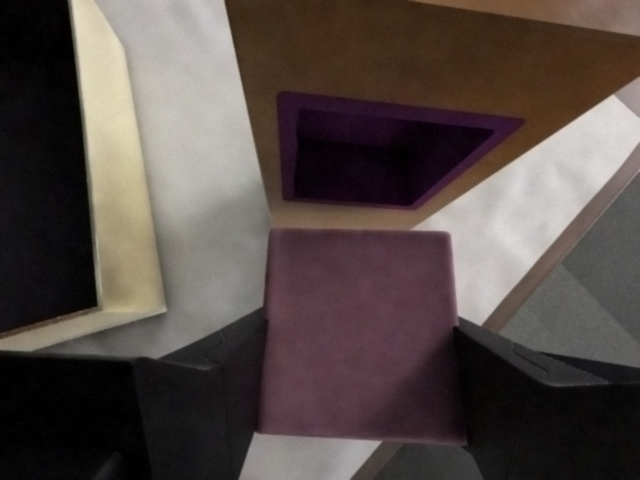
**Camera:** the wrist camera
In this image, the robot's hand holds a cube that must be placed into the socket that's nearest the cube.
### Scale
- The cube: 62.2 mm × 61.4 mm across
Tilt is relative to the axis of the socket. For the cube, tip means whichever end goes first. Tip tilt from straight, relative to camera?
2° toward the camera.

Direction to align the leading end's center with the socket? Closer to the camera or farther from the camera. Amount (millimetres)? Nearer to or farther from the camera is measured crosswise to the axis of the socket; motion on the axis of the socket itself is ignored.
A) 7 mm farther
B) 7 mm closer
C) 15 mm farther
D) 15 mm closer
D

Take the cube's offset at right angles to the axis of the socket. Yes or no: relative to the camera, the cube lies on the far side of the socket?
Yes

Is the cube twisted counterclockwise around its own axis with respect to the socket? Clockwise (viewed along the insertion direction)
Yes

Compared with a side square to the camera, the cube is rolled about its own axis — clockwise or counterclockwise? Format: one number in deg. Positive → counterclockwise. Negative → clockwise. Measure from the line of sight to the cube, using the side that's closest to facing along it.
-4
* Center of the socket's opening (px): x=370, y=171
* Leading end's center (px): x=352, y=246
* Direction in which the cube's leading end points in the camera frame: [0.03, -0.97, 0.23]
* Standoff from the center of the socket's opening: 28 mm
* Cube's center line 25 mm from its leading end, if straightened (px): x=351, y=304
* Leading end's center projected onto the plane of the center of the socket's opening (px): x=352, y=188
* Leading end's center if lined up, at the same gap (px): x=371, y=237
